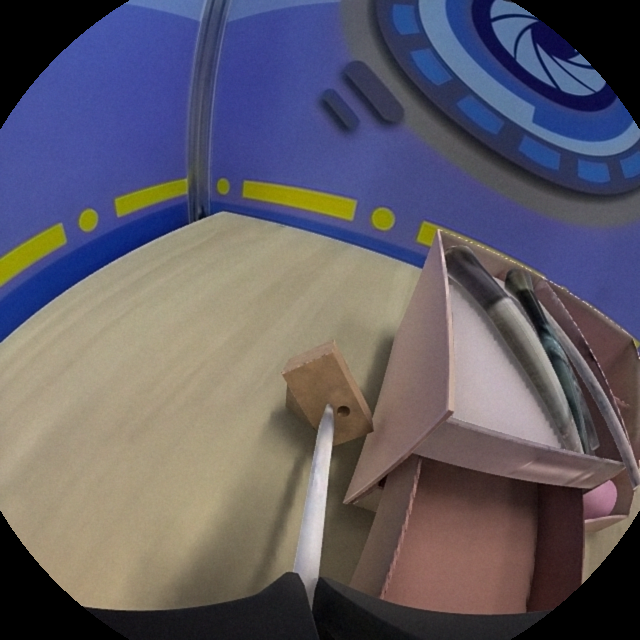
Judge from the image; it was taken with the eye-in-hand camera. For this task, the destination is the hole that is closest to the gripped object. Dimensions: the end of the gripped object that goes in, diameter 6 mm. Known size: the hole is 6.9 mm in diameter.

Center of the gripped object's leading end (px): [329, 406]
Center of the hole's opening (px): [343, 411]
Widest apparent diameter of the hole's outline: 14 px
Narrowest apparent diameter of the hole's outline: 11 px
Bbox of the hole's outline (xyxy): [336, 405, 350, 417]
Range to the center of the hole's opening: 12.9 cm
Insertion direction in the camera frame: [0.09, -0.21, 0.97]
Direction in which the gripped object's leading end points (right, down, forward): [0.11, -0.33, 0.94]
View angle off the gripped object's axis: 39°
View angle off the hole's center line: 33°
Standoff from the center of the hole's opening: 1 mm
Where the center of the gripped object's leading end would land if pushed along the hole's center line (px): [329, 405]
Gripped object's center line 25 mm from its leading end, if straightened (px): [325, 438]
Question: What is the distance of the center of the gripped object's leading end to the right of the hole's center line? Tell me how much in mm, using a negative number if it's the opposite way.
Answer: -7
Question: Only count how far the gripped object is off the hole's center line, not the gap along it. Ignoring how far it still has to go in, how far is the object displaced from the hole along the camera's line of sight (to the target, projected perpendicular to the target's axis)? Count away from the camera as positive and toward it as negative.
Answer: -3 mm
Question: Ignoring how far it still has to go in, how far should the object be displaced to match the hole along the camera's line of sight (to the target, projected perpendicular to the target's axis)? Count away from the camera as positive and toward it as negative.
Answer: +3 mm
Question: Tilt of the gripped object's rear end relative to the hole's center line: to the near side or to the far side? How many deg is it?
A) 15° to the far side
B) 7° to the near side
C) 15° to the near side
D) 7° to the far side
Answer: D
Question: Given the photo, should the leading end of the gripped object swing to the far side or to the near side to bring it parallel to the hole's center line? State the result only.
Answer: Far side
